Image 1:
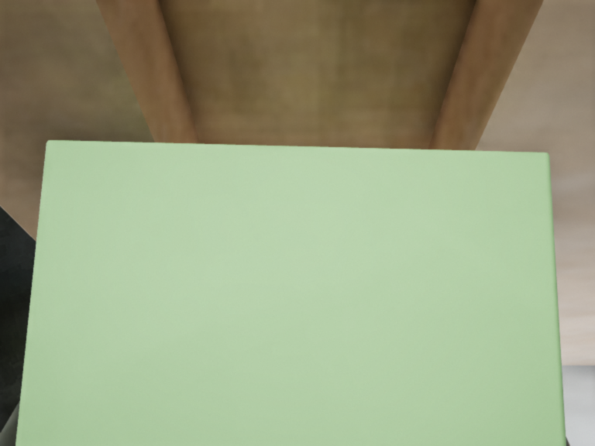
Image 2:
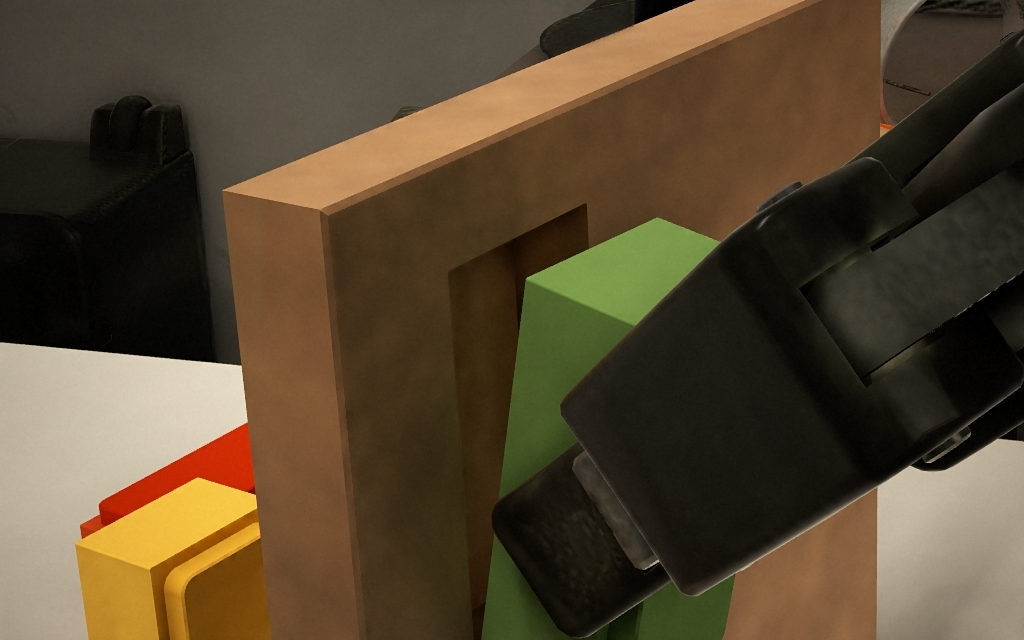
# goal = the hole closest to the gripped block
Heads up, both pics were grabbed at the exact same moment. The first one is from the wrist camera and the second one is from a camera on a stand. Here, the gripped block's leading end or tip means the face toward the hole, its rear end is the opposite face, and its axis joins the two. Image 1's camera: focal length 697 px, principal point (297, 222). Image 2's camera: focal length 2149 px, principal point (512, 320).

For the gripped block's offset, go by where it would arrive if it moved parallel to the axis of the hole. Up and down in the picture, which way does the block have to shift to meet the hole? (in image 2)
Down
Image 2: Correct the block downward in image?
Yes
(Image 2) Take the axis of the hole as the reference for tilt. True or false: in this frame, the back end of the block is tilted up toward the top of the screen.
False
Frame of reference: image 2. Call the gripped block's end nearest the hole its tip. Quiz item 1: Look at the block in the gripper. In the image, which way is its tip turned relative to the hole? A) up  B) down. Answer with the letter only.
A
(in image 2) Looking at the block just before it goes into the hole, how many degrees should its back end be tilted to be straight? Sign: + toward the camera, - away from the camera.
+5°
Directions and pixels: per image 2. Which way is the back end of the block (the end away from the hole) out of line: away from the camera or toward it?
Away from the camera
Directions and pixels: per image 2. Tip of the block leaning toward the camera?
Yes
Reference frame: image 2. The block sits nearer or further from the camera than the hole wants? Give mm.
Nearer, 3.1 mm.
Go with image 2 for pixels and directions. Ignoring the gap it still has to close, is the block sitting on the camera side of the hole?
Yes
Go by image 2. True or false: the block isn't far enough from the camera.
True
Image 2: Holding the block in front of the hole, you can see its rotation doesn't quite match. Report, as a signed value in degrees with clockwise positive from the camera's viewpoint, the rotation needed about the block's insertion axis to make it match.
-2 degrees
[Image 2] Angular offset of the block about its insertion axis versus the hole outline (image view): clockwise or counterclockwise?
clockwise
